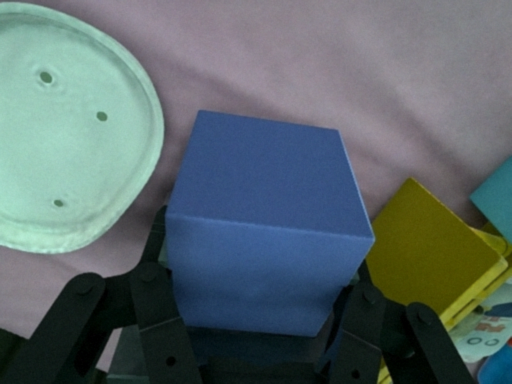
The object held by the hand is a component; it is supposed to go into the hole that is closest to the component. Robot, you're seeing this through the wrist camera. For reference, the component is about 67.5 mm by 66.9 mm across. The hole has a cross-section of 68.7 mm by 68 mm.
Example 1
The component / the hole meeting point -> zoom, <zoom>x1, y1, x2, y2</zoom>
<zoom>80, 94, 370, 384</zoom>
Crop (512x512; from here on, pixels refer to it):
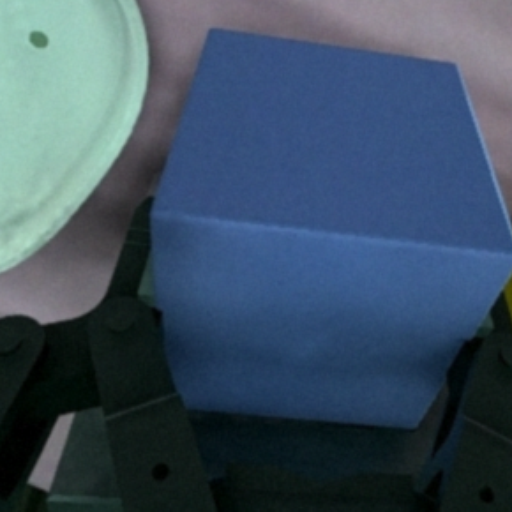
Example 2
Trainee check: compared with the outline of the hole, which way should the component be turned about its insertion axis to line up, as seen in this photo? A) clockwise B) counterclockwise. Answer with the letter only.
B
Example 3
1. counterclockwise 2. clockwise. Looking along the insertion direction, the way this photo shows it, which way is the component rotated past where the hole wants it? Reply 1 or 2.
2
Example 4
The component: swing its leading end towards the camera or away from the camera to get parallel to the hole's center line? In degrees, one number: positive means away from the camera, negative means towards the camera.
-5
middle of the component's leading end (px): (295, 308)
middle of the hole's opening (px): (290, 318)
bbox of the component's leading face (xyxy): [158, 215, 416, 430]
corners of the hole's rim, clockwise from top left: (194, 231), (384, 250), (416, 432), (156, 416)
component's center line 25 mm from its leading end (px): (307, 255)
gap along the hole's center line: 5.1 mm
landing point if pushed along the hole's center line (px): (292, 319)
